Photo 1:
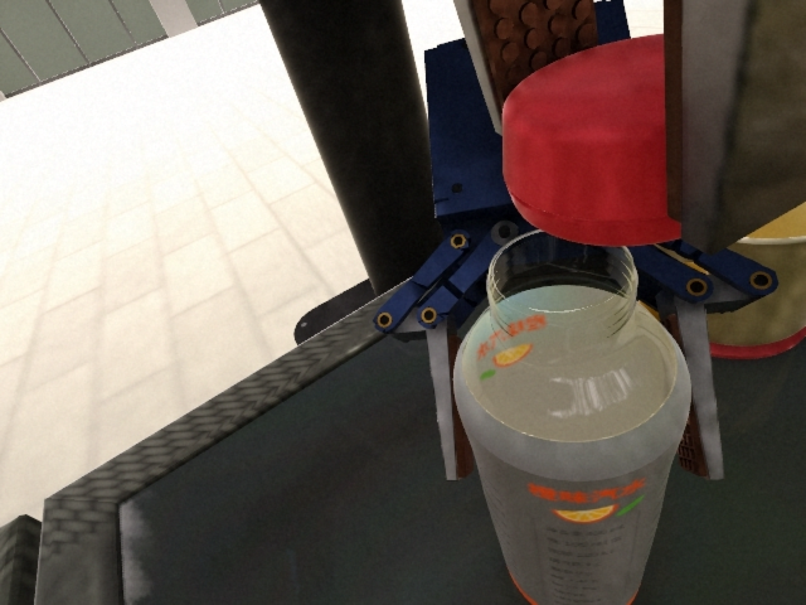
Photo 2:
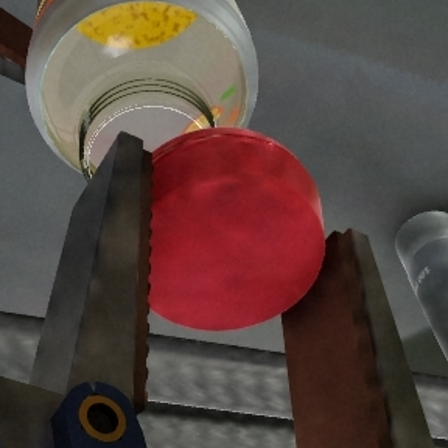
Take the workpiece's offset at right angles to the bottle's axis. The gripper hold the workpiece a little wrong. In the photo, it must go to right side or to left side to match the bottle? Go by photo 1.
Left side

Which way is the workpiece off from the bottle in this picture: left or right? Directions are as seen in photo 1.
right

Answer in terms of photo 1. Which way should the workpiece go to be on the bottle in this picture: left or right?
left

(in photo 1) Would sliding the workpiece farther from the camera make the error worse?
No
